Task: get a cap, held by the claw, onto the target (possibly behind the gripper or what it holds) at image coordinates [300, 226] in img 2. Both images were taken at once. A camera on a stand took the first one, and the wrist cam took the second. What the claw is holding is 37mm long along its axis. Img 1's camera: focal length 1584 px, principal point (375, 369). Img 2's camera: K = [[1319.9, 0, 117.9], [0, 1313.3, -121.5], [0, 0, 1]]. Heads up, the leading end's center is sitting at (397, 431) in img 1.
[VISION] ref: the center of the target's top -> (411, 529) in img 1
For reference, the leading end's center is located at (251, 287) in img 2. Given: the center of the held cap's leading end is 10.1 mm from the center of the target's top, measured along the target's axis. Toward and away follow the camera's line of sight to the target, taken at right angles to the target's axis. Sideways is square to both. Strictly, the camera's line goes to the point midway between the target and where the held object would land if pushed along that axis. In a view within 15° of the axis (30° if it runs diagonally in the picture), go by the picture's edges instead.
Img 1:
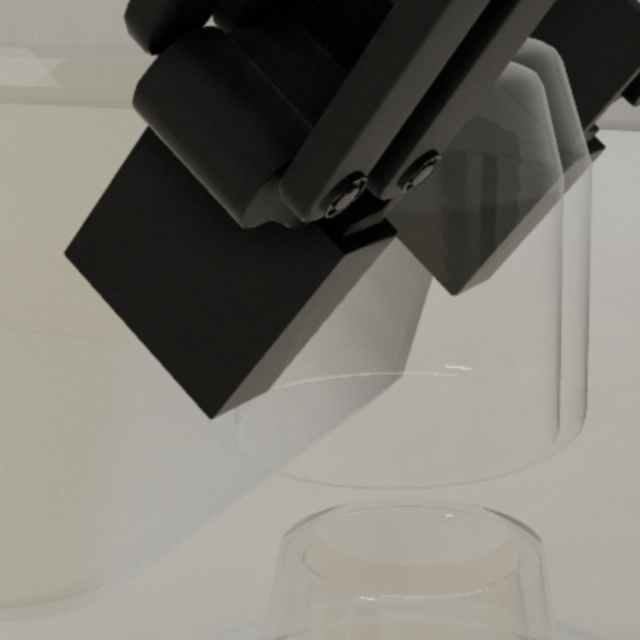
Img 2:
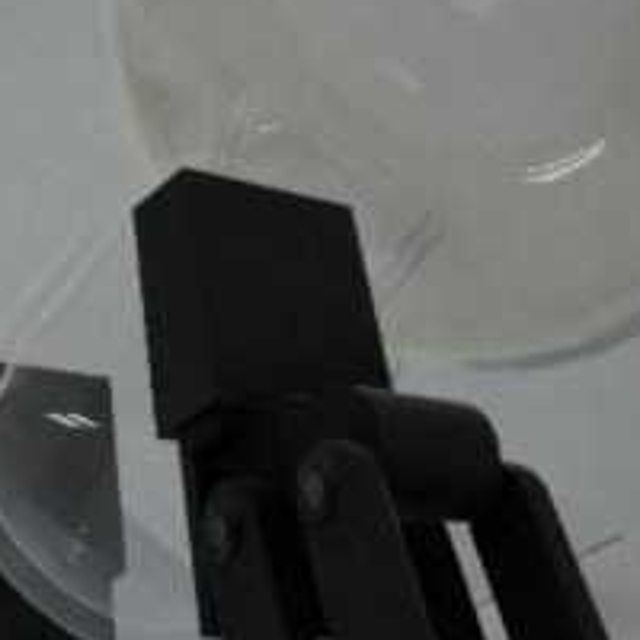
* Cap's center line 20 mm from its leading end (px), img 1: (393, 214)
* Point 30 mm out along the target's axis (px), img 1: (414, 212)
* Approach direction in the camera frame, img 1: [0.00, 0.96, 0.26]
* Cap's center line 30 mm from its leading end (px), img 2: (110, 493)
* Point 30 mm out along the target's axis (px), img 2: (185, 408)
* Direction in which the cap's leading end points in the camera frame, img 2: [0.49, -0.34, 0.80]
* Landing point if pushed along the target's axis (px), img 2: (286, 233)
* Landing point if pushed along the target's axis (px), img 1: (397, 535)

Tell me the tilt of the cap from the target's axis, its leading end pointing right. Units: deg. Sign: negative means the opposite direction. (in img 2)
+1

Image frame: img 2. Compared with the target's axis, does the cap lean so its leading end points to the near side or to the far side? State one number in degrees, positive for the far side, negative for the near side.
-1

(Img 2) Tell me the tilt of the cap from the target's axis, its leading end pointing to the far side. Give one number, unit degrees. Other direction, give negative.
-1

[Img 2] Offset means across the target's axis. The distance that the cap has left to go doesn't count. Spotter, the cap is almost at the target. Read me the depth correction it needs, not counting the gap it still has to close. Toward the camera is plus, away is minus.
+2.1 mm

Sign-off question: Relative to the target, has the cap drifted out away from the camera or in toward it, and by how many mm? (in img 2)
Out away from the camera, 2.1 mm

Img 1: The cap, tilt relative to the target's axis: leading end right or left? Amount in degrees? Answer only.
Right, 1°
